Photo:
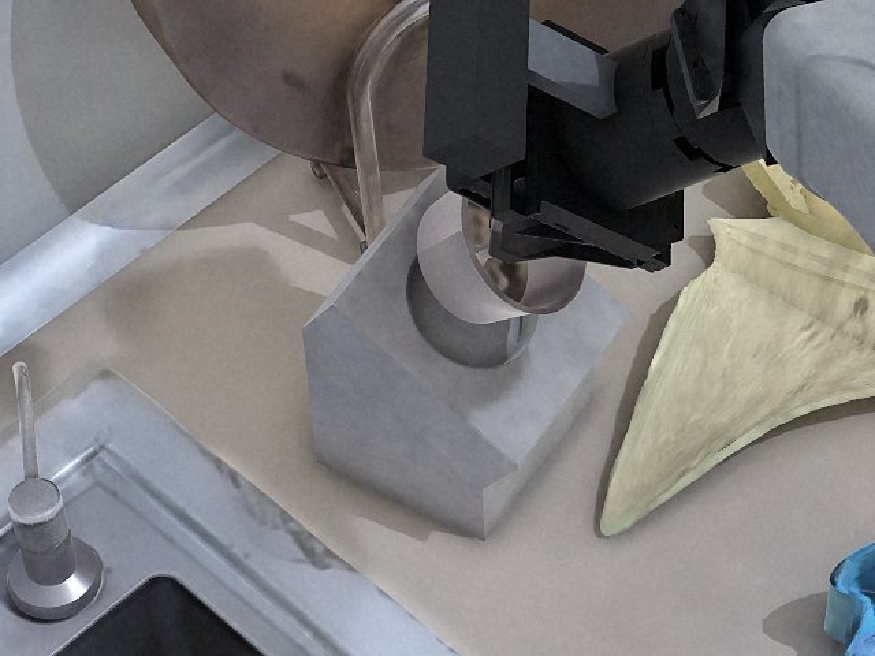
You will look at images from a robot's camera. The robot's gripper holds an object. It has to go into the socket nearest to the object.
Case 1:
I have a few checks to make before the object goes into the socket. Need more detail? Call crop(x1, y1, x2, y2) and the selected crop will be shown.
crop(330, 150, 640, 460)
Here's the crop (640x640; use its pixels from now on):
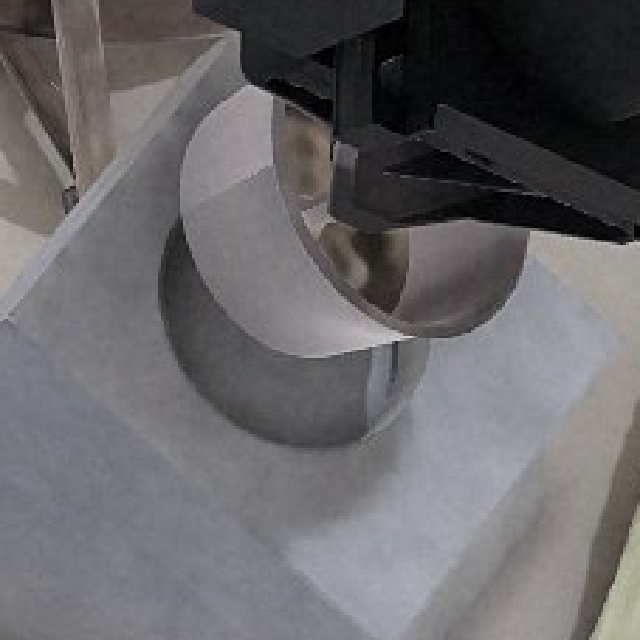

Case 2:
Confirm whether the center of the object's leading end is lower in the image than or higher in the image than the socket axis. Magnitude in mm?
higher, 9.3 mm

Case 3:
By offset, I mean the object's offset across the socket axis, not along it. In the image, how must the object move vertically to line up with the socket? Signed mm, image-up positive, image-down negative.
-9.3 mm

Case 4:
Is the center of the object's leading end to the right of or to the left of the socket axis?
left

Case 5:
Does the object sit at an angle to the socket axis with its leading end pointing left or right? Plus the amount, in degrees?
left, 16°

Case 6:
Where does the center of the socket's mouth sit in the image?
(296, 305)

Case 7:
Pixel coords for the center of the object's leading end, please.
(287, 224)

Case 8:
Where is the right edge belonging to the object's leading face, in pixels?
(393, 254)

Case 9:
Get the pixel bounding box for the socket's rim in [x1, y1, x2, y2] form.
[158, 163, 431, 449]

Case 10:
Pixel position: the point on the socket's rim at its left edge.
(157, 286)

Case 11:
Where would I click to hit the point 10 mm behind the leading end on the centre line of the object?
(319, 210)

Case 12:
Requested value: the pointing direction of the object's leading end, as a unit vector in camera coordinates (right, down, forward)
[-0.63, 0.27, 0.73]

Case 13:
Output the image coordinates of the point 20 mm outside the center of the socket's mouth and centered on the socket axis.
(336, 276)

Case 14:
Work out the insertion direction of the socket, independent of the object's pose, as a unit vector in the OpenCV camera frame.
[-0.39, 0.28, 0.87]

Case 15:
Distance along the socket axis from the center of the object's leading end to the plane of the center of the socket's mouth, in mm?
20.8 mm

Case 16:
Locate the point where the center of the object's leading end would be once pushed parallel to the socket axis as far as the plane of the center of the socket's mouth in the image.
(246, 255)
